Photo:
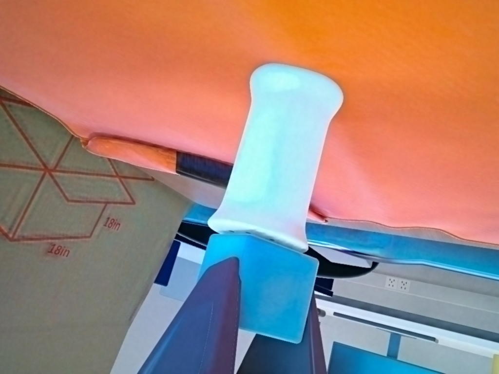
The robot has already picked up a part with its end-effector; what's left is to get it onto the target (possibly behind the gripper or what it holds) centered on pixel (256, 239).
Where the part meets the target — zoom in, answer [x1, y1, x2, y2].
[160, 134, 400, 374]
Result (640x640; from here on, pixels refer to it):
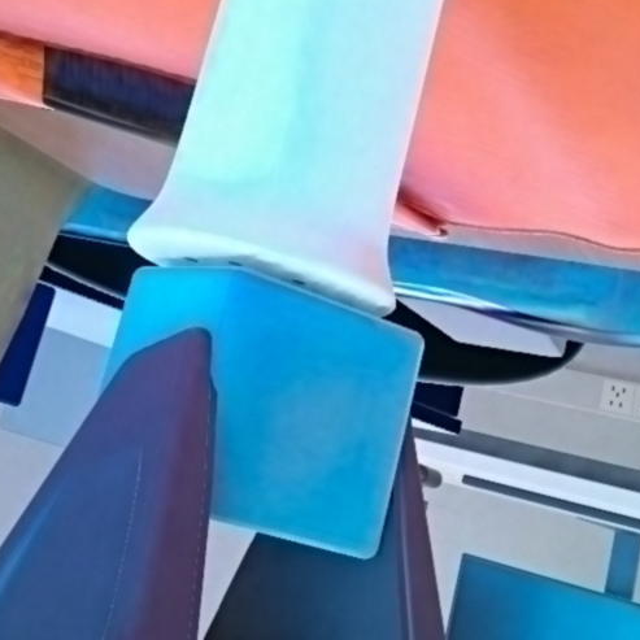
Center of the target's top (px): (257, 281)
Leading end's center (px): (277, 298)
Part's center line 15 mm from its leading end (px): (239, 439)
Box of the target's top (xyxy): [124, 237, 391, 321]
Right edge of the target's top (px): (392, 318)
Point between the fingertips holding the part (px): (277, 381)
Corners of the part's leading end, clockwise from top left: (132, 263), (240, 262), (432, 335), (305, 325)
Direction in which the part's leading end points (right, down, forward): [0.26, -0.93, 0.26]
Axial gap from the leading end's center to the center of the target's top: 1 mm
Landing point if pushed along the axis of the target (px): (279, 288)
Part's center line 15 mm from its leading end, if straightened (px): (239, 438)
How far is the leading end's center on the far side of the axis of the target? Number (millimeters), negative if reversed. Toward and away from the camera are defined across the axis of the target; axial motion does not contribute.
0
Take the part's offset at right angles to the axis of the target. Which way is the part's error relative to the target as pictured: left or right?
Right
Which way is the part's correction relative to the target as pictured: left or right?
Left
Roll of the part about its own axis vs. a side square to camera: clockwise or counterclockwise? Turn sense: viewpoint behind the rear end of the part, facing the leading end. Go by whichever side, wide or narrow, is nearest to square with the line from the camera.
Clockwise
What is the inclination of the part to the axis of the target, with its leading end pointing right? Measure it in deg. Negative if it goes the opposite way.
0
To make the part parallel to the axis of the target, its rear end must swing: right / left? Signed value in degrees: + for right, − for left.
0
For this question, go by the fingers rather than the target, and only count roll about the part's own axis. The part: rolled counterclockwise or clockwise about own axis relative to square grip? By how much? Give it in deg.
5° counterclockwise
